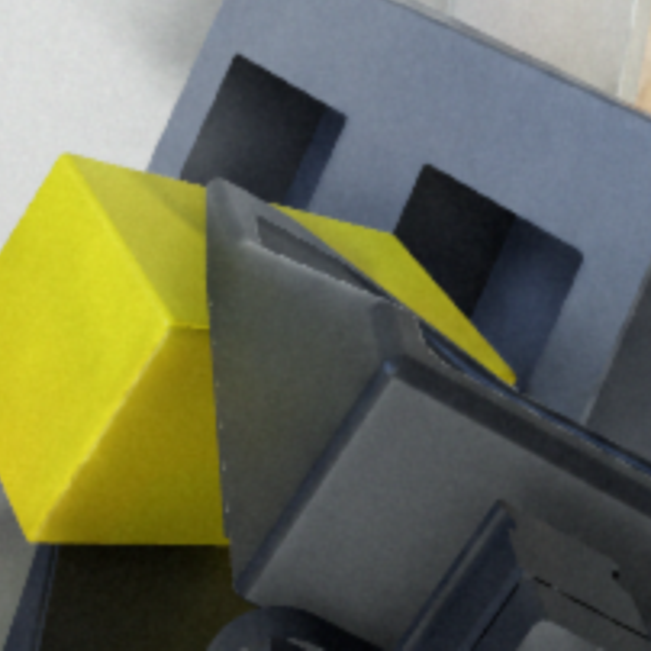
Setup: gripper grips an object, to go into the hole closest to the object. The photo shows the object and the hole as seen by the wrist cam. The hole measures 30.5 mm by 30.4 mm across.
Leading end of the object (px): (396, 384)
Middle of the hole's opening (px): (455, 305)
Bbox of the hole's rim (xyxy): [339, 161, 585, 469]
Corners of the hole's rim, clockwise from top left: (424, 161), (585, 254), (490, 469), (339, 350)
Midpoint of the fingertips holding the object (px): (193, 298)
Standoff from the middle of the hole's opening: 4.3 mm
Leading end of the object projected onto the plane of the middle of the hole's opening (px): (415, 387)
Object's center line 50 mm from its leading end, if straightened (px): (123, 339)
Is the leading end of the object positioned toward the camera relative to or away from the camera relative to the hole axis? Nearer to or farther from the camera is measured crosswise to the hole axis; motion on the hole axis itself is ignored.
Away
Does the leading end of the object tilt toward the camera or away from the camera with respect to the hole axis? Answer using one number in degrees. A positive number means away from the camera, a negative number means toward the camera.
-1
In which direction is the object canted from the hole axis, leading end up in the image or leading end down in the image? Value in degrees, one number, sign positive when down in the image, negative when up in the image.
-1
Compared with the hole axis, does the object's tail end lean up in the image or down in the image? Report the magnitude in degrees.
Down, 1 deg
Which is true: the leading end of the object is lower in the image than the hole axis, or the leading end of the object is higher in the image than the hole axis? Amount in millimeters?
Lower, 11.7 mm
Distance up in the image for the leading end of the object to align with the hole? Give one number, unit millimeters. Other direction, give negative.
11.7
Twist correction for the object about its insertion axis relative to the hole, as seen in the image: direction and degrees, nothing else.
counterclockwise 13°
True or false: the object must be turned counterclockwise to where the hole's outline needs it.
True
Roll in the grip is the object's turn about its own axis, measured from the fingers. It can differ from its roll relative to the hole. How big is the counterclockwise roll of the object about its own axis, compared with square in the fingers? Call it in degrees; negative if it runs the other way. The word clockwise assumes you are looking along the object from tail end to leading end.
-1
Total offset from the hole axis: 12.7 mm
